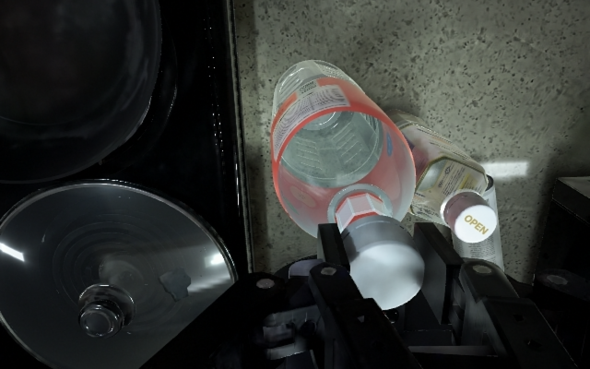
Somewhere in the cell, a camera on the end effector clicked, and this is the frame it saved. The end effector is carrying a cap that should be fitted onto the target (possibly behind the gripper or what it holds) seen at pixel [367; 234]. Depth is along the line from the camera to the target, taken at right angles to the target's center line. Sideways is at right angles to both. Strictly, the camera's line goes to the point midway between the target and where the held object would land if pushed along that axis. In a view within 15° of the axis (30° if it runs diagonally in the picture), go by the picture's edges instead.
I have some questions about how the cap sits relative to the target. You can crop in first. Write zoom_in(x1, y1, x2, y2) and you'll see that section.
zoom_in(280, 160, 460, 340)
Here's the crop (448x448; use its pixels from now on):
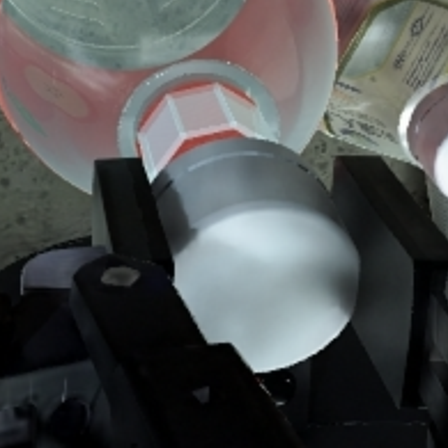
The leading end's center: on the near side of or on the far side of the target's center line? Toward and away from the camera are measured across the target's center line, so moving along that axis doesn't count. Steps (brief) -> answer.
Leading end at [232, 220], target at [218, 184]
Gap along the axis ≈ 21.4 mm
Pushed straight on, it lands at [208, 158]
Its miss has a component of 27.8 px to the near side
Scale that way ≈ 4.78 px/mm
Offset = 27.8 / 4.78 = 5.8 mm
Final answer: near side
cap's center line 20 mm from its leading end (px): [260, 294]
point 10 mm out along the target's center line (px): [229, 212]
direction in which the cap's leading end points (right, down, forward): [-0.04, -0.40, 0.92]
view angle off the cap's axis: 34 degrees
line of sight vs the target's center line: 31 degrees
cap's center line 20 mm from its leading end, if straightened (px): [261, 292]
